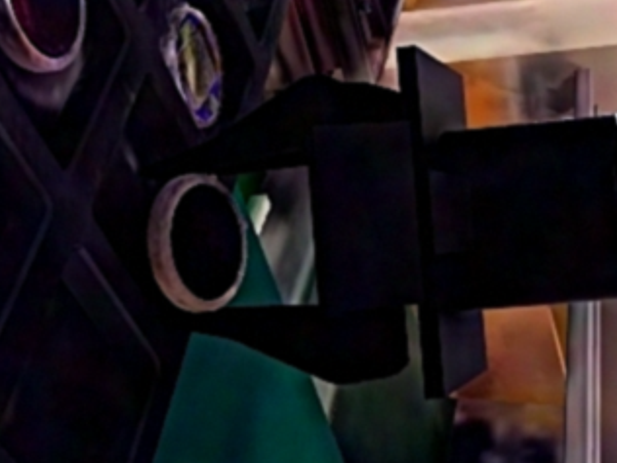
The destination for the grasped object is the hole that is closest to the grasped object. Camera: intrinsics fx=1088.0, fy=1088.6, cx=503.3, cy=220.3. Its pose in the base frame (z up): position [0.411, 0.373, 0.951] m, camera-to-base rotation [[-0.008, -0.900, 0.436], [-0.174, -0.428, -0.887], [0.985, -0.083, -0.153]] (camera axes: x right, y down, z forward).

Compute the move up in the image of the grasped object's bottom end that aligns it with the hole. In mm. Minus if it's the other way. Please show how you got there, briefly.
Leading end at (188, 243), hole at (160, 202)
Gap along the axis ≈ 9.6 mm
Pushed straight in, it lands at (161, 246)
Its miss has a component of 43.6 px down in the image
Scale that way ≈ 3.01 px/mm
Offset = 43.6 / 3.01 = 14.5 mm
=> 14.5
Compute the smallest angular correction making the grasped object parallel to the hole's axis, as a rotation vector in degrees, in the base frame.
[11, 5, 0]
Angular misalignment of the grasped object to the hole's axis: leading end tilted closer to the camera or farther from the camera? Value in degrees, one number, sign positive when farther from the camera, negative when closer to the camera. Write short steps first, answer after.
If it were straight, the grasped object would be seen about 65° from end-on
It's seen about 53° from end-on
Its back end leans 65 - 53 = 12° closer to the camera, so its leading end points farther from the camera
=> 12
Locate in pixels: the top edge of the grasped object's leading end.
(181, 176)
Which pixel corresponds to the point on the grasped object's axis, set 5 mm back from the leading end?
(201, 242)
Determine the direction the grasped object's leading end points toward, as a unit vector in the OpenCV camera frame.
[-0.93, 0.08, 0.36]
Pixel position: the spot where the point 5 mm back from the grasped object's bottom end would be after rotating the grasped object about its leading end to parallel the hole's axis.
(203, 242)
